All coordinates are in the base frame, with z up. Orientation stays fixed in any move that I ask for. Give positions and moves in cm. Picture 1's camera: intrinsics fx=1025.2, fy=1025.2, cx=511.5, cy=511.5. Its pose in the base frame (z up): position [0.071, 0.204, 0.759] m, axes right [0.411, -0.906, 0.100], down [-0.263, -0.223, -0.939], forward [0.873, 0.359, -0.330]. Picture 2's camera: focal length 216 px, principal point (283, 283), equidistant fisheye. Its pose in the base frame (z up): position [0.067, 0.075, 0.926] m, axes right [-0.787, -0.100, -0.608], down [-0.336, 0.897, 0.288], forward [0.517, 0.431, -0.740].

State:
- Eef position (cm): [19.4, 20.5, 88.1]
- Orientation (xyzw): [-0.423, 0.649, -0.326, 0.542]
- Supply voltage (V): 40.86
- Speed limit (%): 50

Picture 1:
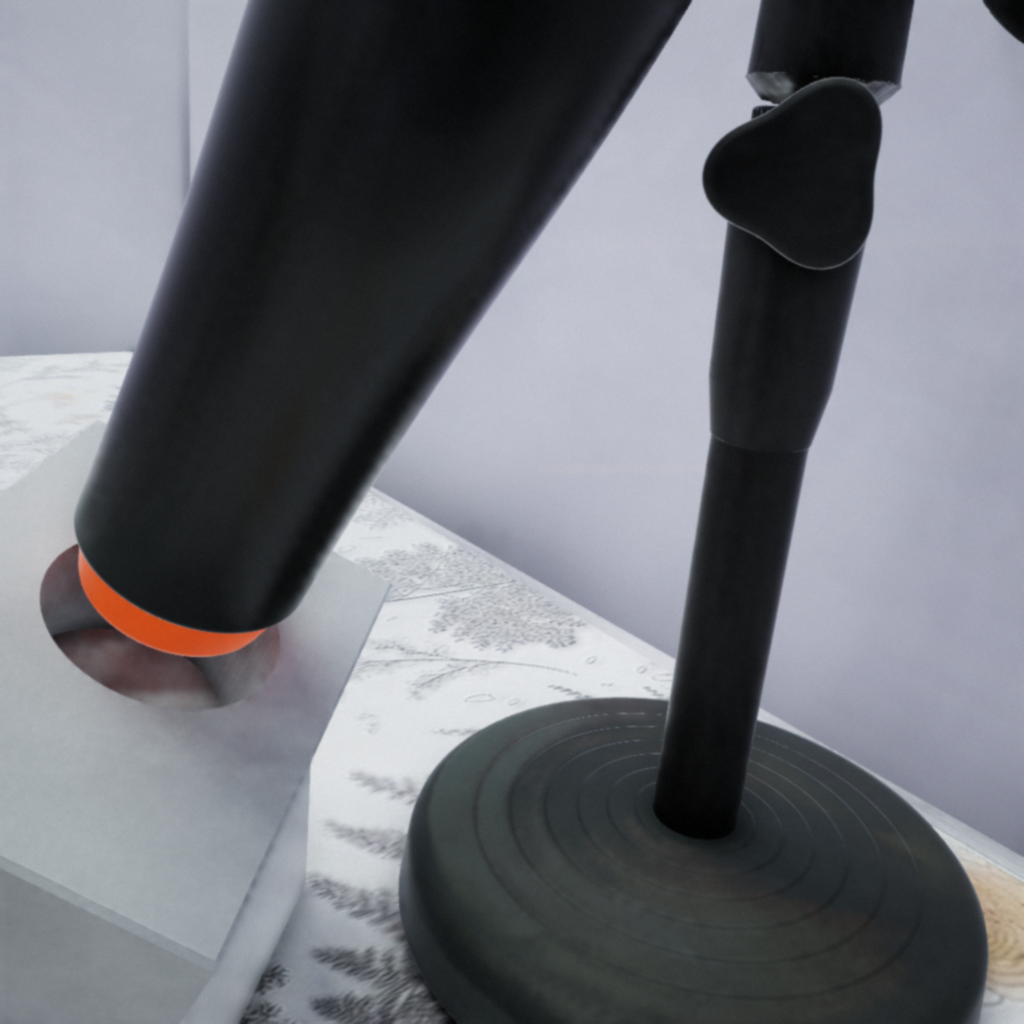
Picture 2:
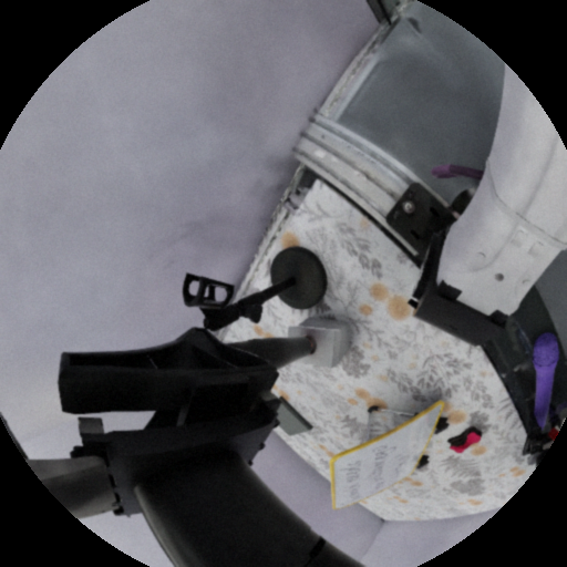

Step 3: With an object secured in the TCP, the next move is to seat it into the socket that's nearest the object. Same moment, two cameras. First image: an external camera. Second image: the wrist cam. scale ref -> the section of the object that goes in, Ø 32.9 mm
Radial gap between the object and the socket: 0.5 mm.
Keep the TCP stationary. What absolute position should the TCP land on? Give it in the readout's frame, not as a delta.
[19.4, 20.5, 88.1]
